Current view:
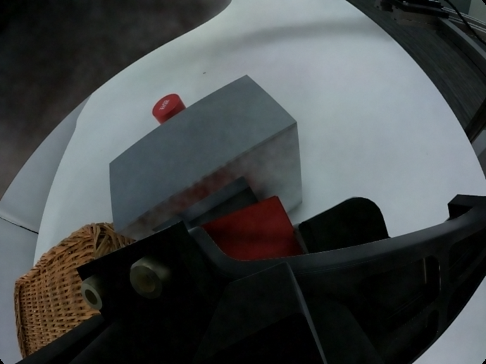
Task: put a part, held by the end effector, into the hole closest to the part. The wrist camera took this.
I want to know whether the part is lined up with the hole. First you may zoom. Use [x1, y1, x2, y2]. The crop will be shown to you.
[50, 80, 320, 350]
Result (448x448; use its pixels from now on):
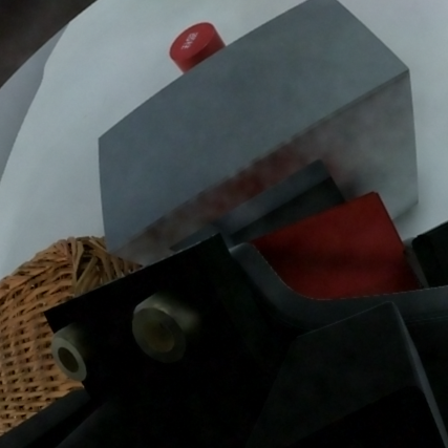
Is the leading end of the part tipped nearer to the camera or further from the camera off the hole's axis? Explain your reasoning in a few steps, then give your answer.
If it were straight, the part would be seen about 70° from end-on
It's seen about 72° from end-on
Its back end leans 72 - 70 = 2° further from the camera, so its leading end points nearer to the camera
So: nearer
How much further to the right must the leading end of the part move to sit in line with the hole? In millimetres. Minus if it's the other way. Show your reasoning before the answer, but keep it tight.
Leading end at [313, 242], hole at [274, 232]
Gap along the axis ≈ 4.0 mm
Pushed straight in, it lands at [309, 233]
Its miss has a component of 30.4 px to the right
Scale that way ≈ 2.87 px/mm
Offset = 30.4 / 2.87 = 10.6 mm
So: -10.6
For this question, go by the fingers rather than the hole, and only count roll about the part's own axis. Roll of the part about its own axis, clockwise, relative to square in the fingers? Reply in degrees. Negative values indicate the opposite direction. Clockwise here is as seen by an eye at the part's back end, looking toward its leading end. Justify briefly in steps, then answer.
Across its leading end, its midline runs from [251, 266] to [376, 216]
Square in the fingers, that would run from [254, 268] to [376, 213]
So it's rolled about 7° clockwise
So: 7
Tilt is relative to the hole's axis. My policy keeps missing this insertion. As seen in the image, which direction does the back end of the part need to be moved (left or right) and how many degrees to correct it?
Right, 5 degrees
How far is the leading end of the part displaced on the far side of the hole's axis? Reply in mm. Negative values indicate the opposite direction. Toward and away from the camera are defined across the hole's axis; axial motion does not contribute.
13.9
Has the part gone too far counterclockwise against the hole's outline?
No
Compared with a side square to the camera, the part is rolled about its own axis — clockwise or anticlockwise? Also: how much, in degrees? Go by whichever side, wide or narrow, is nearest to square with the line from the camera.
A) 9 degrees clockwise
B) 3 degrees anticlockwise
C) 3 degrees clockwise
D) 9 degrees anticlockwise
B
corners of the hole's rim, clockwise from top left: [167, 248], [320, 157], [355, 217], [246, 278]
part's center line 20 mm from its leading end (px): [333, 293]
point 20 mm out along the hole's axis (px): [299, 285]
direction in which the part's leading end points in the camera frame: [-0.35, -0.80, 0.49]
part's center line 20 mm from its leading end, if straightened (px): [338, 291]
